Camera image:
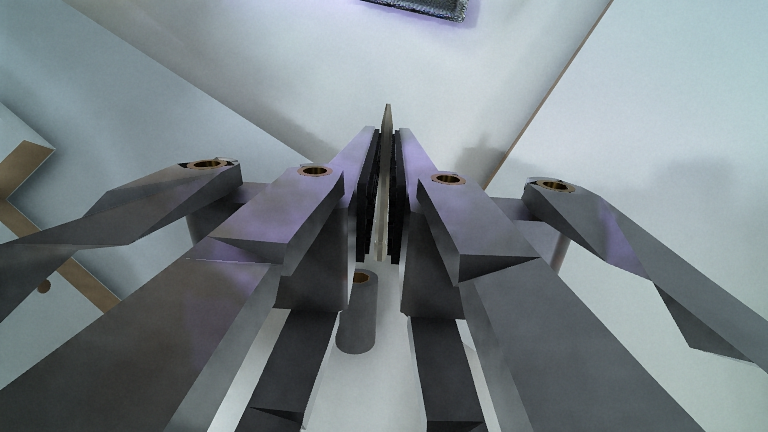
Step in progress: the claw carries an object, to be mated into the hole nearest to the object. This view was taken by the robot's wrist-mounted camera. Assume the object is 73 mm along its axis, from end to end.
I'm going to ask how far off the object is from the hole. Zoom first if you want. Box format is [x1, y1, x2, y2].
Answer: [300, 160, 440, 300]
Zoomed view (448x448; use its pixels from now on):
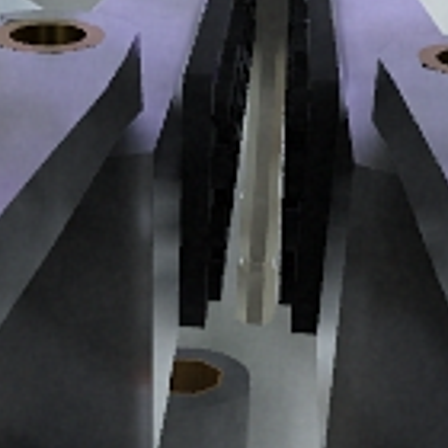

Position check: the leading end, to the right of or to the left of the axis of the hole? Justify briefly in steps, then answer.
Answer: Leading end at (254, 315), hole at (184, 375)
Gap along the axis ≈ 11.9 mm
Pushed straight in, it lands at (250, 384)
Its miss has a component of 67.0 px to the right
Scale that way ≈ 6.2 px/mm
Offset = 67.0 / 6.2 = 10.8 mm
=> Right

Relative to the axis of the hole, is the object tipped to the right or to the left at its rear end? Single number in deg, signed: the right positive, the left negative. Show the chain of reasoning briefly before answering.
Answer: Leading end at (254, 315)
30 mm back along its center line: (265, 132)
If it were straight, that would be at (264, 129)
The difference has a component of 0.1 px to the right
At about 6.75 px/mm, that's 0.1 / 6.75 = 0.0 mm
Its rear end leans asin(0.0 / 30) = 0° that way
=> 0

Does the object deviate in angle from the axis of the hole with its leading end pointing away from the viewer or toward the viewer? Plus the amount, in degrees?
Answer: Away, 4°
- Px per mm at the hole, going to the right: 6.2
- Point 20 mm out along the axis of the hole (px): (188, 259)
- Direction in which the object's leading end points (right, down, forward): [-0.06, 0.95, 0.32]
